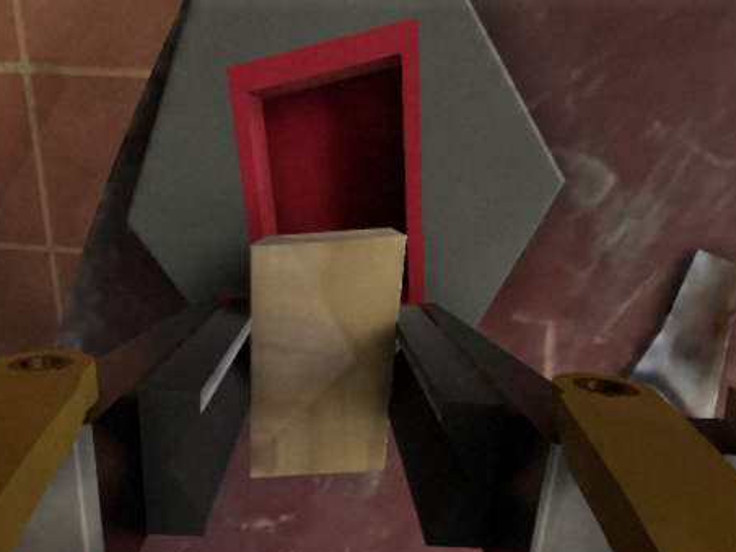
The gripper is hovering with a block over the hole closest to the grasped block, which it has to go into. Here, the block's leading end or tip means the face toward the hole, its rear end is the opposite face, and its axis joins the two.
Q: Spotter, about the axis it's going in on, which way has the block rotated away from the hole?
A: Clockwise
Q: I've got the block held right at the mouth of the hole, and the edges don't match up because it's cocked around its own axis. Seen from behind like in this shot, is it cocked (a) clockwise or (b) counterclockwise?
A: a
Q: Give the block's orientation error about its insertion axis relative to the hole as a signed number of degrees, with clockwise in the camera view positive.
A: 8°
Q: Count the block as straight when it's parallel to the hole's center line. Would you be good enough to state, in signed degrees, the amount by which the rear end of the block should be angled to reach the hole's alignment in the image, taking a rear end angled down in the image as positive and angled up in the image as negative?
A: +3°
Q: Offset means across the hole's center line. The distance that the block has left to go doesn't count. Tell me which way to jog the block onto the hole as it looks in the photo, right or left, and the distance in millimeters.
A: Right, 1.3 millimeters
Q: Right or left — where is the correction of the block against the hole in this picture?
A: Right
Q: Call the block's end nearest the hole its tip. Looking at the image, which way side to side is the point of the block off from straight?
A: Left
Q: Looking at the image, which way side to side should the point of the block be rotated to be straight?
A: Right
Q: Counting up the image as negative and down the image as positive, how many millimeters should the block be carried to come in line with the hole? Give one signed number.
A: -31.2 mm
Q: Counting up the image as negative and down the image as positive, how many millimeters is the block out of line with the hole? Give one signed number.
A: +31.2 mm
